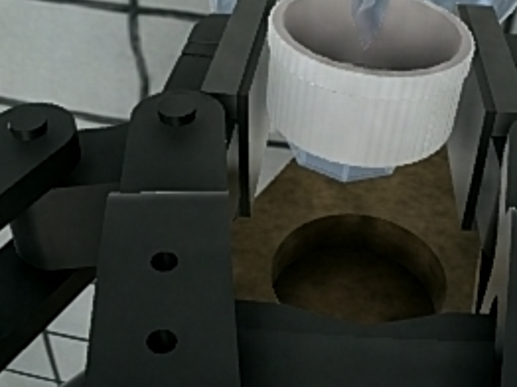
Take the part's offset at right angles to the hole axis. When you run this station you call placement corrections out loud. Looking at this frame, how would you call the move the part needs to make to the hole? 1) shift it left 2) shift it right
2
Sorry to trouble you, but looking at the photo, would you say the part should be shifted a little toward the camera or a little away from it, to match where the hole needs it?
toward
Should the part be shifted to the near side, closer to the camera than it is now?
Yes
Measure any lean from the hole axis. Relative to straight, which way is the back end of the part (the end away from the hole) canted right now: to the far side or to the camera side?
Far side
